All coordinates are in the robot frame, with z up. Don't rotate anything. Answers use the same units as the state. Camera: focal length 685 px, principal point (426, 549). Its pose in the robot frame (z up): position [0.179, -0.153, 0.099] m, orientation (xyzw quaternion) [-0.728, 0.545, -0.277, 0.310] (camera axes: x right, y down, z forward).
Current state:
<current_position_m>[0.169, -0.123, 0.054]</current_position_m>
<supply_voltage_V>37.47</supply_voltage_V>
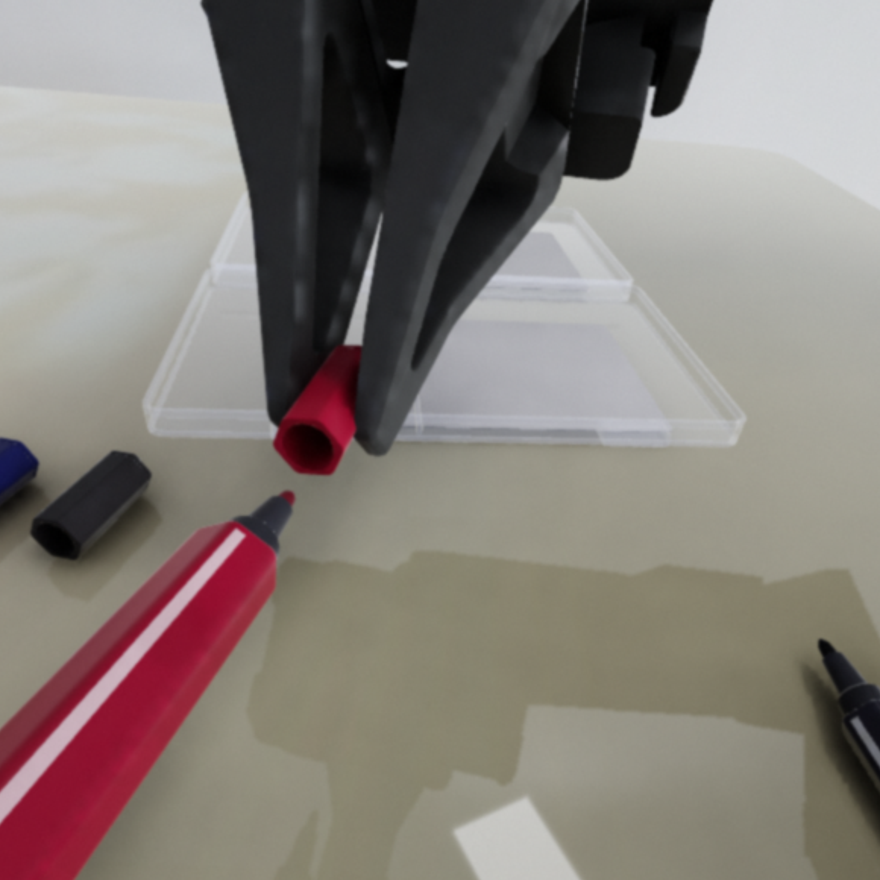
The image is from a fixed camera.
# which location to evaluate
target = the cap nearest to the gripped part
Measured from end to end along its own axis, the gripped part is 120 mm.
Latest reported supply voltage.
37.47 V

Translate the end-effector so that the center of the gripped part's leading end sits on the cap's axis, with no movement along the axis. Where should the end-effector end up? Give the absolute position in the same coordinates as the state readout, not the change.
[0.169, -0.120, 0.052]

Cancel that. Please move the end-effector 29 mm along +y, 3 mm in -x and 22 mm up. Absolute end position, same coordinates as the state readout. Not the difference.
[0.166, -0.094, 0.076]
